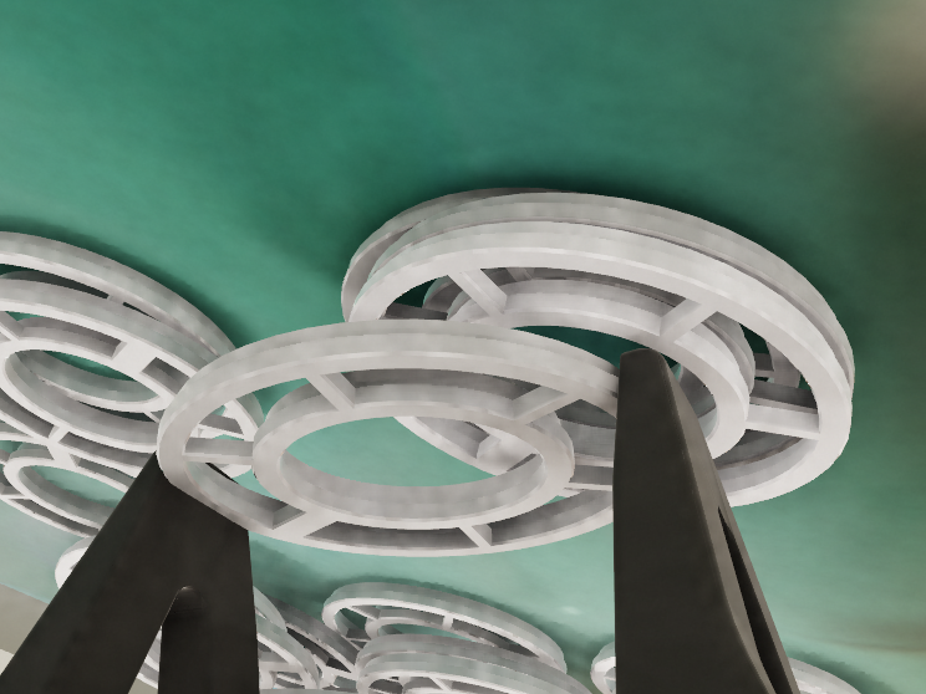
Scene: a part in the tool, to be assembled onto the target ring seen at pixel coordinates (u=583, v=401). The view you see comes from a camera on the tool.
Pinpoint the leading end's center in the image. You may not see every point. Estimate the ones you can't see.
(412, 435)
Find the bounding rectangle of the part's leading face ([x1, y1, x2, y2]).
[172, 315, 656, 520]
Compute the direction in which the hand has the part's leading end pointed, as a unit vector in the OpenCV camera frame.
[0.03, -0.84, 0.54]
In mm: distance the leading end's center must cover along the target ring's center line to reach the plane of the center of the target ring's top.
8 mm
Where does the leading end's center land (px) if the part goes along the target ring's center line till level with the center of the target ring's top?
(429, 372)
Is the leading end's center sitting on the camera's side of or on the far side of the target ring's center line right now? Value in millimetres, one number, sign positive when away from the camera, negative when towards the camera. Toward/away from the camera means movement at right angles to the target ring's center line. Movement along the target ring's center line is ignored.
2
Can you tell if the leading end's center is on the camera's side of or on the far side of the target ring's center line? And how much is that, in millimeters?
far side, 2 mm
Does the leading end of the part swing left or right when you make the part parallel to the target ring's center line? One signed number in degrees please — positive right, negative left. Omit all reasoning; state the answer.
14
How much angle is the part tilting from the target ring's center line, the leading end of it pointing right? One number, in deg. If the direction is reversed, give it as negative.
-14
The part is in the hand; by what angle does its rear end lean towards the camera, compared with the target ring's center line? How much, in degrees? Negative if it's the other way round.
-1
